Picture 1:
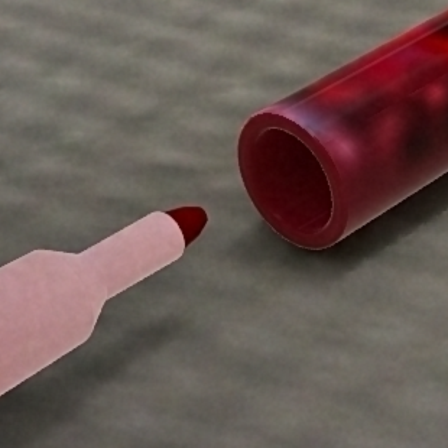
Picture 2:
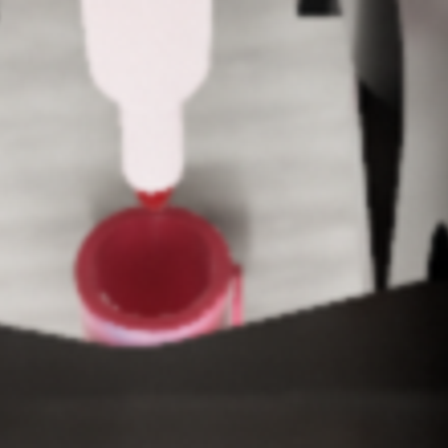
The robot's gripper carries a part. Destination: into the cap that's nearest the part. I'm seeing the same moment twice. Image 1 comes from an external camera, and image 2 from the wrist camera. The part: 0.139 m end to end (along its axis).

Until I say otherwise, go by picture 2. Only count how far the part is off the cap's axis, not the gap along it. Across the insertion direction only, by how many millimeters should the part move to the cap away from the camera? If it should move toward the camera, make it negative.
+1.7 mm
